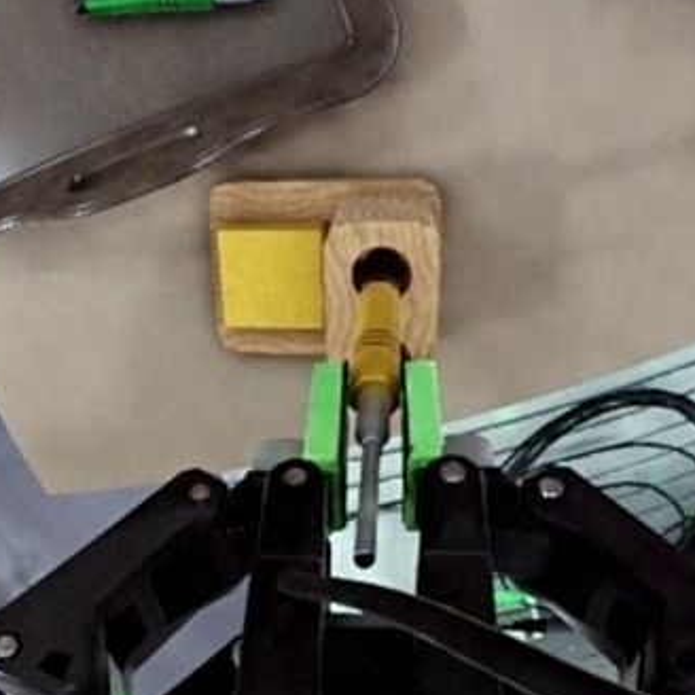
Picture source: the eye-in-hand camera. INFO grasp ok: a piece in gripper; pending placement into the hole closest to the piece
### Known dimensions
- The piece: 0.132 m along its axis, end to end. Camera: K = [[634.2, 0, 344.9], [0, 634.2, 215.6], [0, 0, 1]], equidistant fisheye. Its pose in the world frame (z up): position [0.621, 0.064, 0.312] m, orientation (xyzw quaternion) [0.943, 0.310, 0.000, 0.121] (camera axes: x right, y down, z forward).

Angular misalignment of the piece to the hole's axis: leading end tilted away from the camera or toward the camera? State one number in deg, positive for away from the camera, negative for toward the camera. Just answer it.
-1

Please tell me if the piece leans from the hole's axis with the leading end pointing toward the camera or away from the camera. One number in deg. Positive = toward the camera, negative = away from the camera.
+1

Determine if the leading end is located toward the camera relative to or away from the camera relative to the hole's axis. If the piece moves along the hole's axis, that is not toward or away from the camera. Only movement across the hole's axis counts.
Toward

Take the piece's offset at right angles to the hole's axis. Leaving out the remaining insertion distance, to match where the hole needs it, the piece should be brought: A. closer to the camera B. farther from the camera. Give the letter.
B

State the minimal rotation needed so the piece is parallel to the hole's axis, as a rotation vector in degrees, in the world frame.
[-1, -1, 0]

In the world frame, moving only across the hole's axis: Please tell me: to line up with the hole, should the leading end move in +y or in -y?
-y

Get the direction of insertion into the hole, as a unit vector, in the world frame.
[0.00, 0.00, -1.00]

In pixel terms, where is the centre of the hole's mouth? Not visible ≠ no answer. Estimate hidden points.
[381, 275]

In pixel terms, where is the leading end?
[380, 291]

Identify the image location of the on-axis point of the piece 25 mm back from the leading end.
[379, 319]

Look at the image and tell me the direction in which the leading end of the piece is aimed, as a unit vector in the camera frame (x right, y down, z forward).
[0.07, -0.24, 0.97]

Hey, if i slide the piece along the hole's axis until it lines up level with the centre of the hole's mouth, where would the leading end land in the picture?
[382, 266]
